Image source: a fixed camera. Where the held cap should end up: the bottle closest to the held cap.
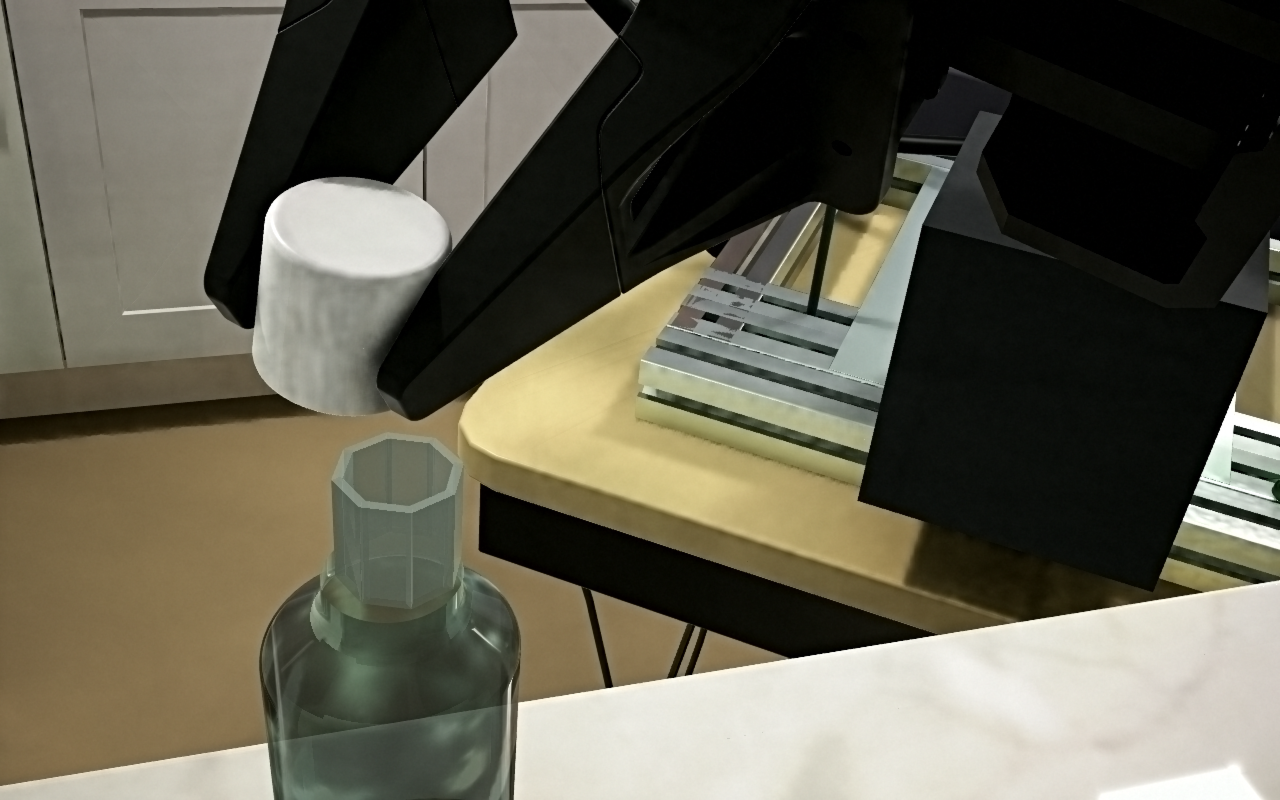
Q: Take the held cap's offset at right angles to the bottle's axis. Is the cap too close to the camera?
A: No.
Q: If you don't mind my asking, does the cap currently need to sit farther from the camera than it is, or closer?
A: closer
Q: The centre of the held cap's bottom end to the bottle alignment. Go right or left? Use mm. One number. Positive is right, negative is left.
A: 7
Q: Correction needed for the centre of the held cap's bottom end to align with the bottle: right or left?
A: Right
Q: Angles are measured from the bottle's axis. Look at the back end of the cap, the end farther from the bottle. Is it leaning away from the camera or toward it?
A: Toward it
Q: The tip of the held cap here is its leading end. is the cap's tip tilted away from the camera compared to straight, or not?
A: yes
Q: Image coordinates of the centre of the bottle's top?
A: (398,471)
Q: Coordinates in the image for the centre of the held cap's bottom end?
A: (343,358)
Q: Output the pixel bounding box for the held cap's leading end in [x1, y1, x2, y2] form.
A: [252, 304, 431, 417]
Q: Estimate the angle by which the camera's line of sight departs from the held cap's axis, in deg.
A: 50.6
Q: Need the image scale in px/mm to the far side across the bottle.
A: 4.5
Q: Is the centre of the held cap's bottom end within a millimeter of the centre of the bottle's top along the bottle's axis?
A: No
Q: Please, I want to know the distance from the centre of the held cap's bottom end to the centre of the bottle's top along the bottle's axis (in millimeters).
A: 17
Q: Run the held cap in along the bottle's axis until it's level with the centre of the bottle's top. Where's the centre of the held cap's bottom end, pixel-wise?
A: (346,460)
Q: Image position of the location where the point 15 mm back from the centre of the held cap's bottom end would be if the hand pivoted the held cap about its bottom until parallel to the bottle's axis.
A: (340,257)
